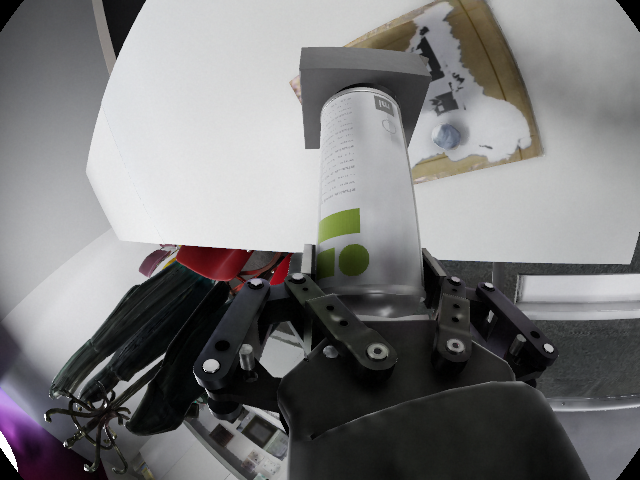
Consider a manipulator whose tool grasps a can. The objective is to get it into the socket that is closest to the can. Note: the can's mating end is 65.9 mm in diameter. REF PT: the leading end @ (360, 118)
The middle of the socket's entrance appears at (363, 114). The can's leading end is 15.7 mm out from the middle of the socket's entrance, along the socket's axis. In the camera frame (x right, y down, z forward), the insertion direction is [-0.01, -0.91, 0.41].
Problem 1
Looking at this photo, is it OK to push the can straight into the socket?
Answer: Not yet. Tilt the can's tail end 3 degrees to the right and 3 degrees nearer to the camera, pivoting on its leading end. Move the can 3.2 mm to the right and 8.2 mm further from the camera. Then guide it straight in.
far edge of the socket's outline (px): (368, 139)
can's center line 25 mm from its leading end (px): (362, 140)
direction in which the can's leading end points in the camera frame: [0.04, -0.94, 0.35]
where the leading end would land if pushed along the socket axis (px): (358, 107)
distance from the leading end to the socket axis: 8.7 mm
